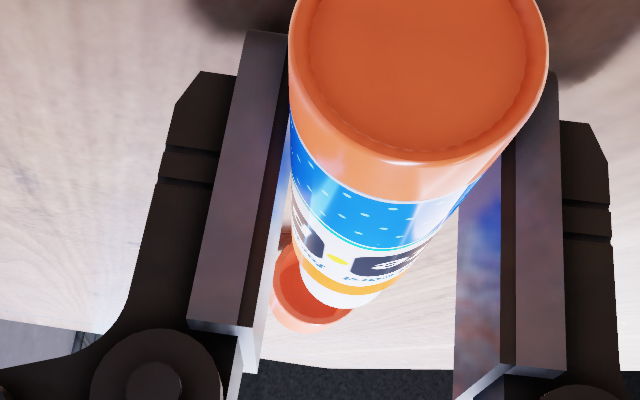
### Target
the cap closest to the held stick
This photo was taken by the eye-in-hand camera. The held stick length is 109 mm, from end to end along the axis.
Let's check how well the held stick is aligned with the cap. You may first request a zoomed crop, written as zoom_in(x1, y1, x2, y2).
zoom_in(190, 130, 440, 380)
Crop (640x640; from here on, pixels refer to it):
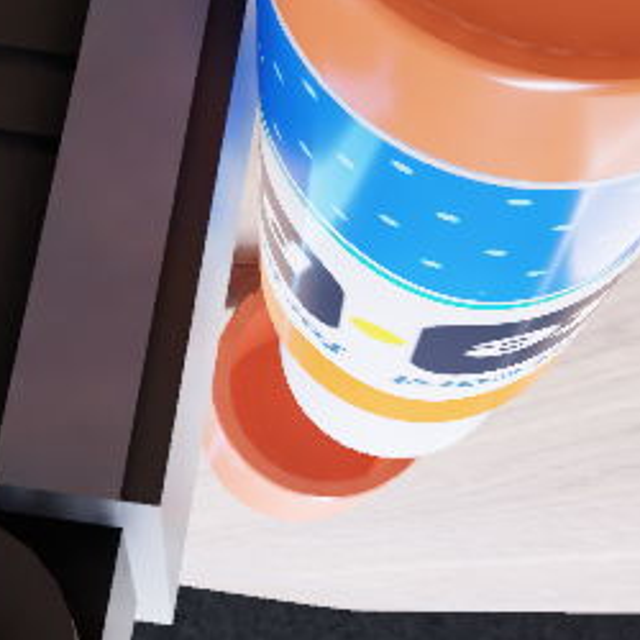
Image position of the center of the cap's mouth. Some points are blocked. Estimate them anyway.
(329, 381)
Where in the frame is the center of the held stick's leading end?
(396, 341)
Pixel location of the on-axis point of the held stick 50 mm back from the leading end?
(445, 197)
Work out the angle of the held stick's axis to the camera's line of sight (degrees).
11 deg
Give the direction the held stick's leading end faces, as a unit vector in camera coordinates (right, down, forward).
[-0.03, 0.26, 0.96]
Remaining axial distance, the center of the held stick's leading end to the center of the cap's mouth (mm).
Hard to tell from nearly end-on: roughly 19 to 41 mm. A side view would settle it.
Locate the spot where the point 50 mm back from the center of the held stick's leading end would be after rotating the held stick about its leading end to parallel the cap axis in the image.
(503, 218)
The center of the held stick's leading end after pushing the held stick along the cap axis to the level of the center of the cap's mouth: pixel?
(350, 394)
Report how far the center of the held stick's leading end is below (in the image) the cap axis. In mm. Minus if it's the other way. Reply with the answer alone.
1.4
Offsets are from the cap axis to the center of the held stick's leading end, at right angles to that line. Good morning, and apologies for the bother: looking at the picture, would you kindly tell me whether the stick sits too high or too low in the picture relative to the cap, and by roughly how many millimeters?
Too low, by 1.4 mm
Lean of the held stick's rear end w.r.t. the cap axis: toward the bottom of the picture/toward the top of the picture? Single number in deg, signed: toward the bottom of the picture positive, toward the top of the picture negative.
-2
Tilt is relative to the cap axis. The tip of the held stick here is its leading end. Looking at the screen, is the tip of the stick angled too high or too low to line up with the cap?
Too low
